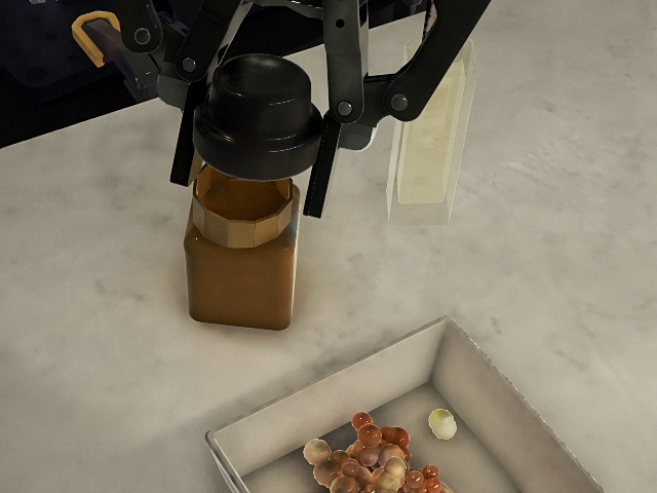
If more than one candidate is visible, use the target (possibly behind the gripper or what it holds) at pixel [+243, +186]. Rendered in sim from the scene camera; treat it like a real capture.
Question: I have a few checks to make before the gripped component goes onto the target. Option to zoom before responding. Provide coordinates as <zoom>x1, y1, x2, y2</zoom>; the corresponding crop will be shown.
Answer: <zoom>190, 40, 420, 270</zoom>
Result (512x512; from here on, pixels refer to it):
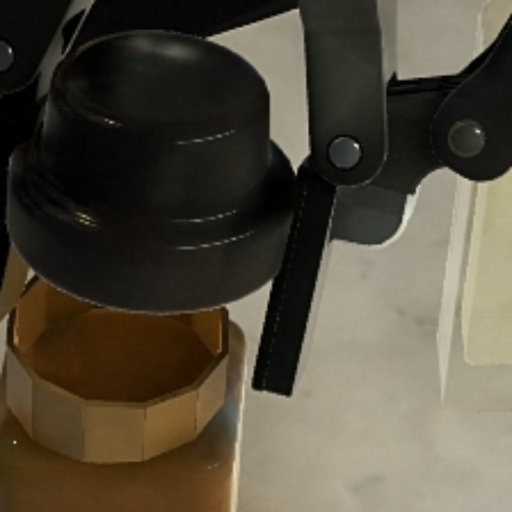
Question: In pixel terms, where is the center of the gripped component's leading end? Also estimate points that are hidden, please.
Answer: [148, 240]
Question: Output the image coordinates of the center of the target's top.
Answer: [118, 326]
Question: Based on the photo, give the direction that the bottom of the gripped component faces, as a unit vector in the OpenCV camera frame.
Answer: [-0.09, 0.75, 0.65]
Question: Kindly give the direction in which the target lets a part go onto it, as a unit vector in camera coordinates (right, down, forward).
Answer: [-0.08, 0.67, 0.74]
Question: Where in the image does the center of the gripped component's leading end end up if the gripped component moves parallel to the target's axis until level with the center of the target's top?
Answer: [143, 343]
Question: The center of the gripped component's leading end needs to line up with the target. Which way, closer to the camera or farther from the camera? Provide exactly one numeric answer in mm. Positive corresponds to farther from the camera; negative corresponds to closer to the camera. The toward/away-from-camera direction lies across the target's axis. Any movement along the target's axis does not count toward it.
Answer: 4
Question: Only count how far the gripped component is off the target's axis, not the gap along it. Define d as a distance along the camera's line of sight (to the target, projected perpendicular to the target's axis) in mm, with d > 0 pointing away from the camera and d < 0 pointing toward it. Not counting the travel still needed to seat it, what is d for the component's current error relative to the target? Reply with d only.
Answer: -4
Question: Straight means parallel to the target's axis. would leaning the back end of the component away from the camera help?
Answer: no
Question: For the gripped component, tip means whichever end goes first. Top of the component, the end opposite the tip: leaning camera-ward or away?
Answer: Away
